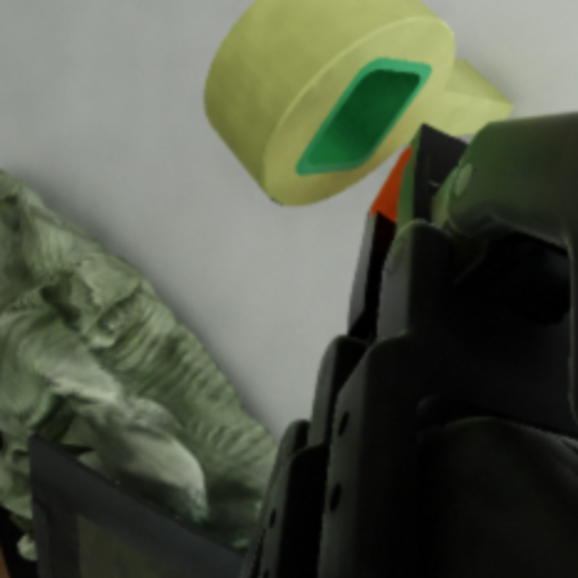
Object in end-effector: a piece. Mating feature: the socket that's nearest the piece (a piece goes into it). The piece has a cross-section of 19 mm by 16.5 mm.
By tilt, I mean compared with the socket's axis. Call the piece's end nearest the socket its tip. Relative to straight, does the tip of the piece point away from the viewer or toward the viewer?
toward

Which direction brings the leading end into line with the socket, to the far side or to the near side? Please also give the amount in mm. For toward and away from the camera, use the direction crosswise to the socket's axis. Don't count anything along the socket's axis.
Near side, 7 mm

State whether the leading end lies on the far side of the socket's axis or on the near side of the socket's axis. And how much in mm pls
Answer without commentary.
Far side, 7 mm

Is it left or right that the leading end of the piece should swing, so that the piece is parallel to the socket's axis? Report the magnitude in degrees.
Right, 10 degrees

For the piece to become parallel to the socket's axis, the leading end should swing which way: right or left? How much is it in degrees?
Right, 10 degrees

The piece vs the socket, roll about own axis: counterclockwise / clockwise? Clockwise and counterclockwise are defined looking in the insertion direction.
Counterclockwise

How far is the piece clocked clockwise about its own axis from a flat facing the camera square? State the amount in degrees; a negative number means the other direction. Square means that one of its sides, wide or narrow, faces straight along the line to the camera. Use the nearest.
-30
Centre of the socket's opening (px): [365, 118]
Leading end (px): [397, 169]
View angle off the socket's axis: 65 degrees
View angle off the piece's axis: 81 degrees
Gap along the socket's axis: 10 mm
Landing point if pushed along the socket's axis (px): [366, 136]
